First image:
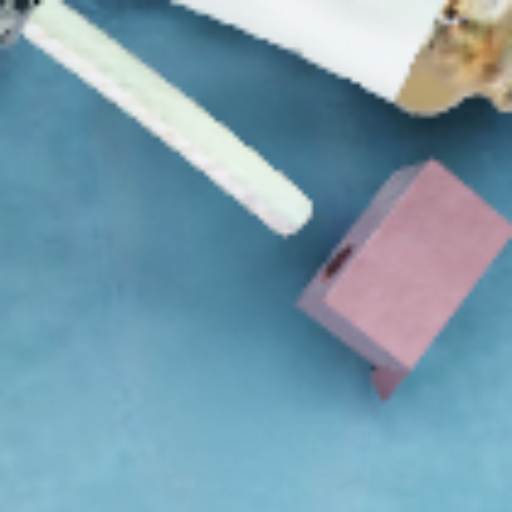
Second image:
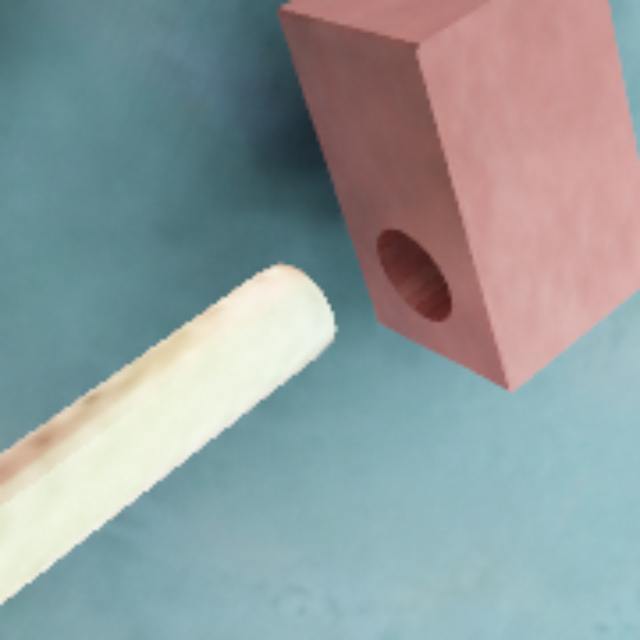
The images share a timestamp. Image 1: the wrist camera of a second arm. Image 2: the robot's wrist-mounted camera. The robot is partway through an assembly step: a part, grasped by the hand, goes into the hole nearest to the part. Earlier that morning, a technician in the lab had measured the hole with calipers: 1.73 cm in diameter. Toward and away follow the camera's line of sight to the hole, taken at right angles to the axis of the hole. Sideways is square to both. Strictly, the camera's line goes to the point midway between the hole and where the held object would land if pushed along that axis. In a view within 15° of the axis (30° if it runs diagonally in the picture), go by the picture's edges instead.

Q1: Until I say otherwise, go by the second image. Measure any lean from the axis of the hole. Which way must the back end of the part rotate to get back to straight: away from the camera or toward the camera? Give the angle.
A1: Away from the camera, 6°
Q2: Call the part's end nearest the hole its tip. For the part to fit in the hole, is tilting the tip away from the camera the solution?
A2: No
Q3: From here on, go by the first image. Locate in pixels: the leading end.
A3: (299, 221)
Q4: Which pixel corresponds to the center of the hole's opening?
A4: (336, 264)
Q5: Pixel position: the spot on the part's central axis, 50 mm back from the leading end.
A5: (182, 124)
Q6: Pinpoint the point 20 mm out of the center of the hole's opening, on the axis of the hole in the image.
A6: (287, 227)
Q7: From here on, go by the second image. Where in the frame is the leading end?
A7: (306, 300)
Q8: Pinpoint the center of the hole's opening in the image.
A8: (413, 275)
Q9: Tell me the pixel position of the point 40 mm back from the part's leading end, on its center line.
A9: (99, 454)
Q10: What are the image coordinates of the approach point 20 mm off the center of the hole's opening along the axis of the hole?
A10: (318, 344)
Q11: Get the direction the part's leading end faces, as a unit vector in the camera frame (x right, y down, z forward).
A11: [0.68, -0.47, 0.56]
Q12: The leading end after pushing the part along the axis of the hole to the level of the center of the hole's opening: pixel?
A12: (389, 242)
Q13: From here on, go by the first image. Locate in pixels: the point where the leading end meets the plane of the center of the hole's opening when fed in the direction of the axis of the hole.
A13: (341, 253)
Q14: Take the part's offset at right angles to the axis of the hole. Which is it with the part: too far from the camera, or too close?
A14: Too far from the camera, 5.2 mm.
